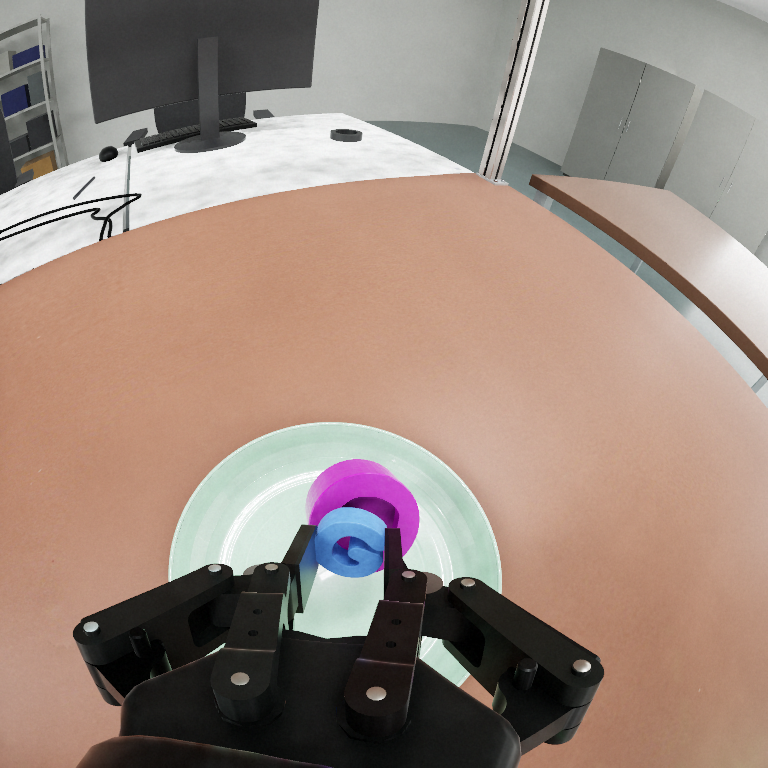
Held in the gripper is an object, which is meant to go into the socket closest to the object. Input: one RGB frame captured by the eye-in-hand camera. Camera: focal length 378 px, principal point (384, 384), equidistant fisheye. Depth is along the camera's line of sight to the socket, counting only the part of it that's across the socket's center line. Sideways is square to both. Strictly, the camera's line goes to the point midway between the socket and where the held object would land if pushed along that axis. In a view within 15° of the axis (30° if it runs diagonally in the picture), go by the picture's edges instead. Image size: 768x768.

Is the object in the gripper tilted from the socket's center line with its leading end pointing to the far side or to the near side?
near side
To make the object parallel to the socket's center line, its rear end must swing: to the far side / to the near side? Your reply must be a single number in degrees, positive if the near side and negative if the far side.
4
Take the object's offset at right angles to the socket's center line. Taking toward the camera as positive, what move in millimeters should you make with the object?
-3 mm
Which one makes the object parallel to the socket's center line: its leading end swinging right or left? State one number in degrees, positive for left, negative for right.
17
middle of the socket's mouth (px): (365, 526)
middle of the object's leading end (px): (351, 534)
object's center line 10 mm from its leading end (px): (349, 547)
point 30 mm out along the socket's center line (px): (381, 556)
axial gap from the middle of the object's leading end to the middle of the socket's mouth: 8 mm
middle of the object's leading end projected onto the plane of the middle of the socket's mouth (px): (348, 527)
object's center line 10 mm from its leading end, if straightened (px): (355, 544)
